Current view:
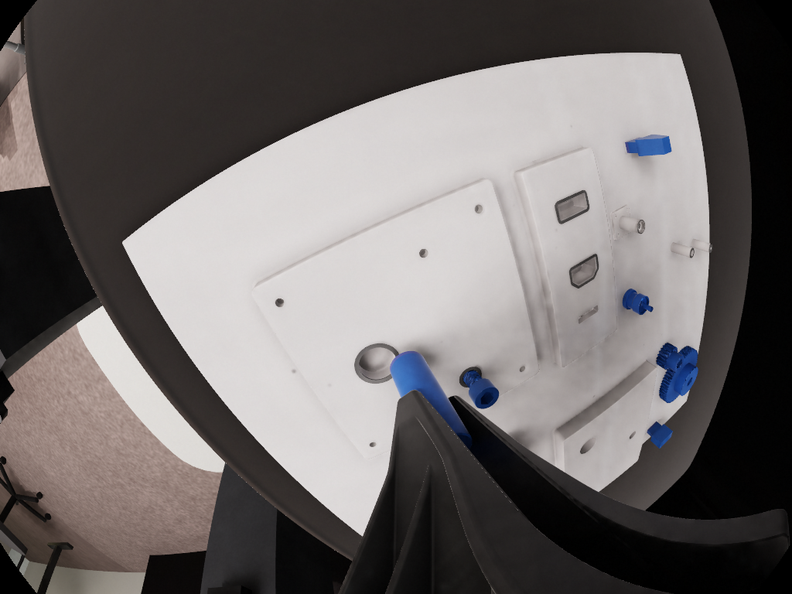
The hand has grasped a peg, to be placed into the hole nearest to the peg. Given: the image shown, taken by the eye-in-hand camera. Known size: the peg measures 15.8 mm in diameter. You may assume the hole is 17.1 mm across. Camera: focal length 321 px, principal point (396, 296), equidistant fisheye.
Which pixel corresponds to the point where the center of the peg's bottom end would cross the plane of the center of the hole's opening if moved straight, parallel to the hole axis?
(403, 357)
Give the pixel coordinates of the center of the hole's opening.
(377, 364)
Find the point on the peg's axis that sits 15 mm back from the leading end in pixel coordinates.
(417, 386)
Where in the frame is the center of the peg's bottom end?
(407, 365)
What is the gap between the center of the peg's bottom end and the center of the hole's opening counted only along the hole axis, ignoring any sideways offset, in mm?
7.1 mm
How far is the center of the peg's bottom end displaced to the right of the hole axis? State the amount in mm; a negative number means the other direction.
11.8
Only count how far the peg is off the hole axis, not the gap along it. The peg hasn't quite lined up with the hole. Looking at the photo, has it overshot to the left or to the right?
It has overshot to the right.
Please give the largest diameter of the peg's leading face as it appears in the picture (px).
36 px
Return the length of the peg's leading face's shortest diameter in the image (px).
28 px
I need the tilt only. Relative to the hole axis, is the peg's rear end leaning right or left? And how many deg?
right, 0.9°
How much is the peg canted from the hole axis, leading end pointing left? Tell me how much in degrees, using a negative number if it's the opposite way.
0.9
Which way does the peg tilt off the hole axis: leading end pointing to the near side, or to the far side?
near side
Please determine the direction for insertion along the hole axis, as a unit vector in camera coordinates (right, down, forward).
[-0.21, -0.32, 0.92]
